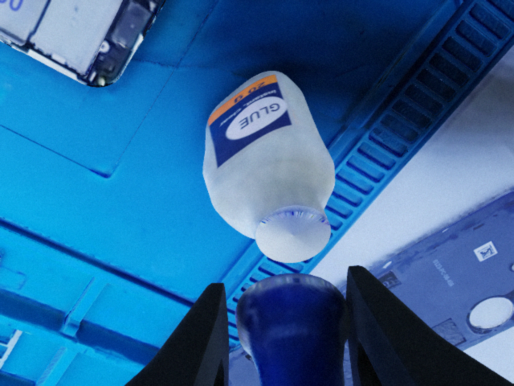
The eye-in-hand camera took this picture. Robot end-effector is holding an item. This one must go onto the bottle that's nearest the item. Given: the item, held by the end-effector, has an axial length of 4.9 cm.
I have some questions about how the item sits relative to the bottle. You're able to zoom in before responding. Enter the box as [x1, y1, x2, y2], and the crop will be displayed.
[160, 136, 410, 386]
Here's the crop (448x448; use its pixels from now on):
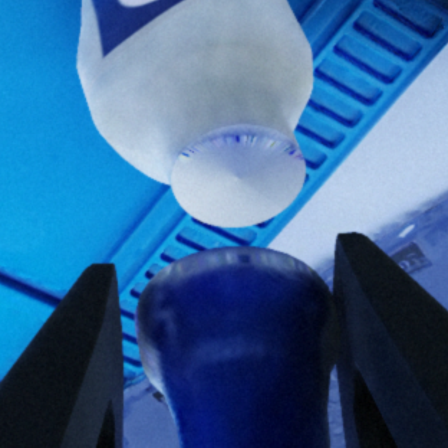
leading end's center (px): (233, 312)
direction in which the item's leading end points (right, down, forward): [-0.06, -0.55, 0.83]
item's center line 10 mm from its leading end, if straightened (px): (246, 379)
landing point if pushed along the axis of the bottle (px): (211, 198)

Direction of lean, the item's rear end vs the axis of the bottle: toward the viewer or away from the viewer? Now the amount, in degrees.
1 degree away

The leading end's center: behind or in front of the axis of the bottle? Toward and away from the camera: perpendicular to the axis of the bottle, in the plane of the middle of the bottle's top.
behind

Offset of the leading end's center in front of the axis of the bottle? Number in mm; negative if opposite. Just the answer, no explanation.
-2

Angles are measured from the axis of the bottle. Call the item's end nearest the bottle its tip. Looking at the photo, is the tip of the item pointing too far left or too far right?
It's pointing too far right.

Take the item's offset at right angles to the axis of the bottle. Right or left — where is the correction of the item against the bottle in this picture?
Right

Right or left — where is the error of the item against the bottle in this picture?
Left
